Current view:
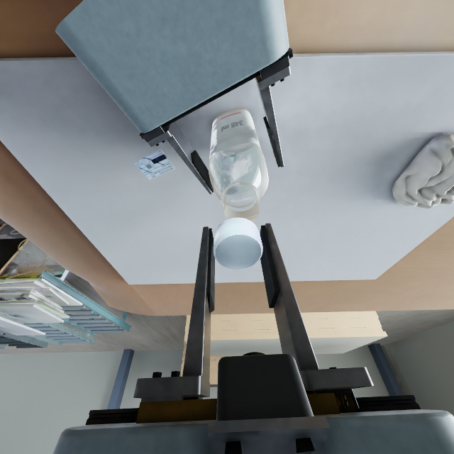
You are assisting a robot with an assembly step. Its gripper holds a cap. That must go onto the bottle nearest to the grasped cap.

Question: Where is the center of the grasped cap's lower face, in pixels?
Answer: x=236, y=236
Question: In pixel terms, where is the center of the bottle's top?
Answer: x=241, y=212
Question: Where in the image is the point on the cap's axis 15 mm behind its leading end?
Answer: x=237, y=248
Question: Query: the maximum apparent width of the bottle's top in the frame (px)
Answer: 35
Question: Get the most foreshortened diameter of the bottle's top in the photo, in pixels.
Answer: 25
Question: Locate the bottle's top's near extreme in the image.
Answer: x=240, y=199
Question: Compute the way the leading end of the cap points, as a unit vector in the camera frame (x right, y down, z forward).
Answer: [-0.02, -0.56, 0.83]
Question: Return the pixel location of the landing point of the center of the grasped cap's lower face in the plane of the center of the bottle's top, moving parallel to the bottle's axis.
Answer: x=235, y=212
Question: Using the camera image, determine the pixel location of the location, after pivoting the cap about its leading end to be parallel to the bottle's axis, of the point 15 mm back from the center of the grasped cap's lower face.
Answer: x=237, y=251
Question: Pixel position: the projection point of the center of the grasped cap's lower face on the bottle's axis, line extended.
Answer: x=244, y=236
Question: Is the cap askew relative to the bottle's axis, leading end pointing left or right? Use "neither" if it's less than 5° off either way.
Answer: neither
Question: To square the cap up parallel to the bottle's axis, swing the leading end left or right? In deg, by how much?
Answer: 2° right
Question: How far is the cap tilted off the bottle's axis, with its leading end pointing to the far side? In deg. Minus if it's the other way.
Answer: 14
